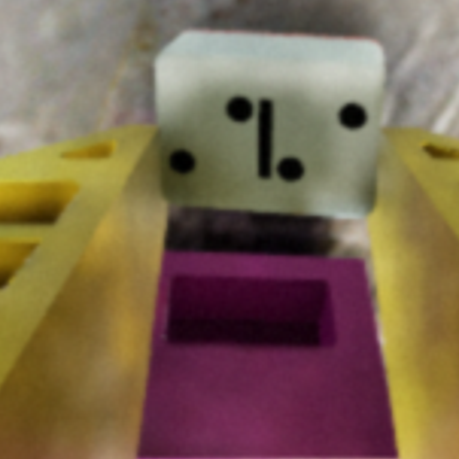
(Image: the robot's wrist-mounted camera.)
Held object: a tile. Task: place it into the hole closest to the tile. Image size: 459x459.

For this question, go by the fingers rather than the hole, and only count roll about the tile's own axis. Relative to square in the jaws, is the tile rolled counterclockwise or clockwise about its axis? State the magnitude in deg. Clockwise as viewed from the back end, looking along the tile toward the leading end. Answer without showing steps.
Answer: 9 degrees clockwise

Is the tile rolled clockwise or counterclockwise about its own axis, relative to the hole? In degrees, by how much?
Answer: 12 degrees clockwise

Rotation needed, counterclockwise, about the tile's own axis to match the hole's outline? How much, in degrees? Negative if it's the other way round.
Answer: 12

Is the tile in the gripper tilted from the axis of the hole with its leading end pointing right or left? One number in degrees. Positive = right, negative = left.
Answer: 8

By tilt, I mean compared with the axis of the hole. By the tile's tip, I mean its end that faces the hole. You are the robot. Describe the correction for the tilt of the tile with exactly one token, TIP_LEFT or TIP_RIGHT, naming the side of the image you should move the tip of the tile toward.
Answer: TIP_LEFT

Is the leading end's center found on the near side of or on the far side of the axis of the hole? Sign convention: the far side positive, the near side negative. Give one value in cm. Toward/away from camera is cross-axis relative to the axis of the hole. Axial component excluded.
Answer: -0.50

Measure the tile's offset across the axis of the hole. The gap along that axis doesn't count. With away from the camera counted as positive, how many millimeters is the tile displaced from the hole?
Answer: -5.0 mm

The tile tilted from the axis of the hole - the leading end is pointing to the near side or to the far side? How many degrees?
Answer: 17 degrees to the near side

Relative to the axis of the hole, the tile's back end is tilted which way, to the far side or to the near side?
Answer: Far side

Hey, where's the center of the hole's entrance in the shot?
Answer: [251, 309]

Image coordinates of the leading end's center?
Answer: [271, 192]

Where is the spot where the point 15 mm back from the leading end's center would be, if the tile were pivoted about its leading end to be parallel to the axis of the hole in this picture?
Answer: [286, 109]

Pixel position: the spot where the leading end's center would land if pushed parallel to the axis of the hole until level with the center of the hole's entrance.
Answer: [247, 334]
